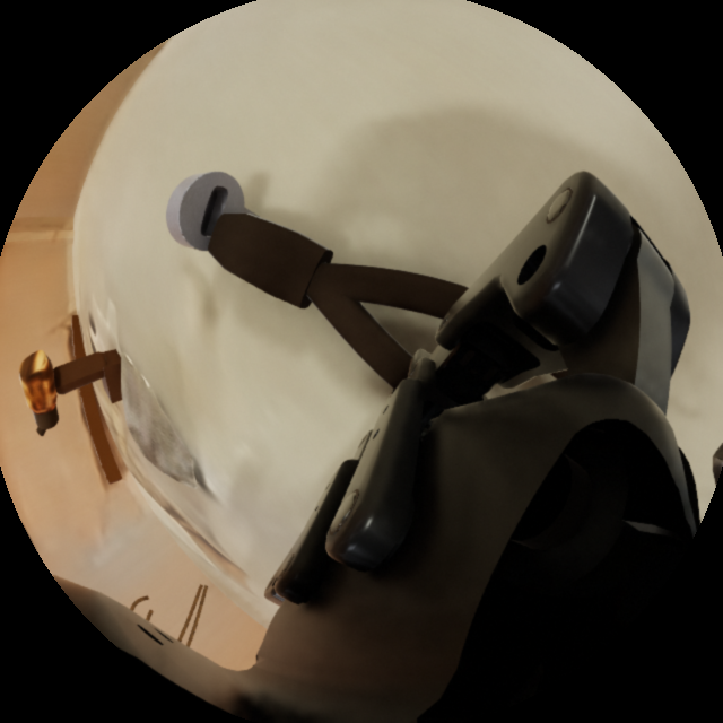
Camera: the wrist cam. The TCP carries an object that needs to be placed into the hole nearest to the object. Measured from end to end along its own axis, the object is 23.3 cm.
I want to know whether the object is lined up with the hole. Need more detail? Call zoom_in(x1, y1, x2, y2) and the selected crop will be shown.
zoom_in(190, 90, 420, 320)
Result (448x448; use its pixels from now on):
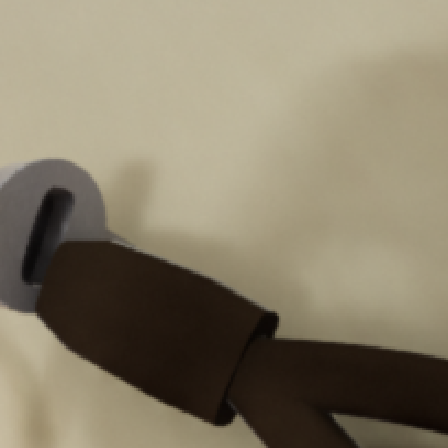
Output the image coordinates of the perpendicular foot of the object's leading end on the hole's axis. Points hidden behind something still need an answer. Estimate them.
(54, 236)
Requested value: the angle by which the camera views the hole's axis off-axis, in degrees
35°
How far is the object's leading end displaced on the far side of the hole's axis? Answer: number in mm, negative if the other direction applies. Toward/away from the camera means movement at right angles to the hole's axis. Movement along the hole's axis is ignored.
+5.6
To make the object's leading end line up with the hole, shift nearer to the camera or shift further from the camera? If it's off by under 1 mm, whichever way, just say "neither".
Nearer
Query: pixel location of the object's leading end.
(58, 280)
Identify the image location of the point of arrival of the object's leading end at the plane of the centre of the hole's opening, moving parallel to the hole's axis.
(51, 279)
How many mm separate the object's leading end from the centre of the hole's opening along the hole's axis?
4.2 mm
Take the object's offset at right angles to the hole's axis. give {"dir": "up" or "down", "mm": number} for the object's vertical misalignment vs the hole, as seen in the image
{"dir": "down", "mm": 14.6}
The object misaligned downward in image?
Yes
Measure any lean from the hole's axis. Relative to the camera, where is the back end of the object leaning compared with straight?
Away from the camera
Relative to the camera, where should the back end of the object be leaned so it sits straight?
Toward the camera
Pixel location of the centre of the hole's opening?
(47, 236)
